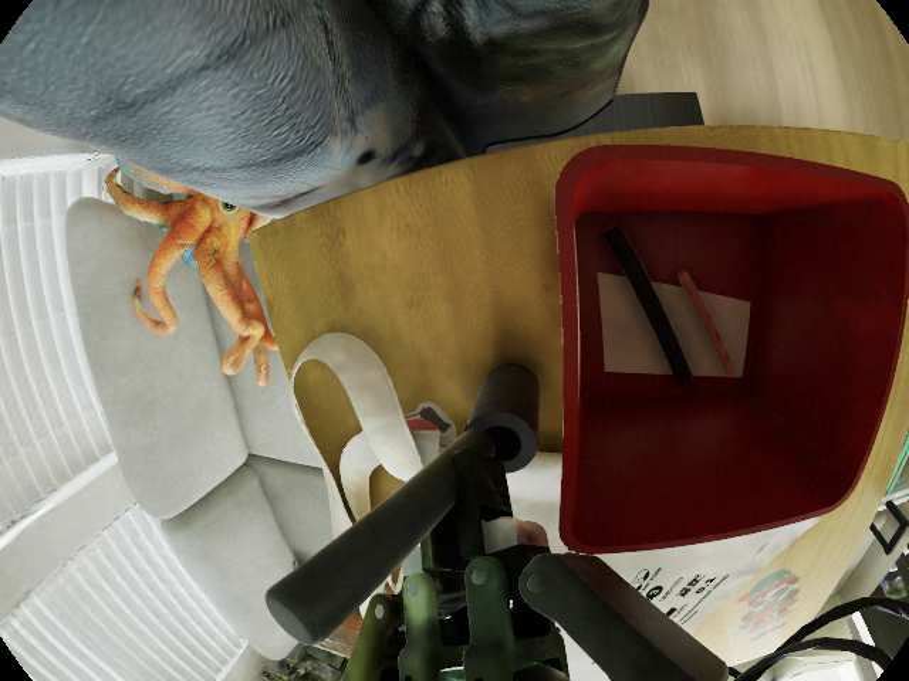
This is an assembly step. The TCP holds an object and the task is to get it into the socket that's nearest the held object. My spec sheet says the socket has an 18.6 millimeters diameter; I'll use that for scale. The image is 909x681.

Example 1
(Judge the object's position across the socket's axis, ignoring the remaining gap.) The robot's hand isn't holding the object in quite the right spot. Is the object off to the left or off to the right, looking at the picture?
It's off to the left.
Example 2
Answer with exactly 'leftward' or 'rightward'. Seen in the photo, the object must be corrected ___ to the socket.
rightward
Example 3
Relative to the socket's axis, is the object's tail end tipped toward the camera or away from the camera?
Toward
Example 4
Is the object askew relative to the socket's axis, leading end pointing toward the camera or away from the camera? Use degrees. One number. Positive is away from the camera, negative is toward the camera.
7.3
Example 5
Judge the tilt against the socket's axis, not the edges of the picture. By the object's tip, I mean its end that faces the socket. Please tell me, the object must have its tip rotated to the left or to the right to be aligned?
To the left.
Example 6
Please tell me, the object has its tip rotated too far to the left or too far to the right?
Too far to the right.
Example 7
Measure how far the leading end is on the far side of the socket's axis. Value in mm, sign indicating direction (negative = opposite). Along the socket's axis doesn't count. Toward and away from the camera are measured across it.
-0.5
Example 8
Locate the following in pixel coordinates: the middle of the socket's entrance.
[499, 444]
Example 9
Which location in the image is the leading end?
[478, 445]
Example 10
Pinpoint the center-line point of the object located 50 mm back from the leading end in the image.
[418, 505]
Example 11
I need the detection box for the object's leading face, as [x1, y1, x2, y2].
[461, 427, 497, 462]
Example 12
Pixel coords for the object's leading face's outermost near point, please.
[483, 428]
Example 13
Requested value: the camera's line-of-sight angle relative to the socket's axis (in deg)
34.4°
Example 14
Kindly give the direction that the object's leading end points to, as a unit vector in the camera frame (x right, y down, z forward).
[0.42, -0.13, 0.90]
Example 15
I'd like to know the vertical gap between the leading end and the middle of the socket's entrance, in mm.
4.9 mm
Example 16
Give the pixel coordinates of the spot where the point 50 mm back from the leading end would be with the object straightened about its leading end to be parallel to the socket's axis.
[451, 532]
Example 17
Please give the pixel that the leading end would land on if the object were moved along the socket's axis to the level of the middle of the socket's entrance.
[480, 438]
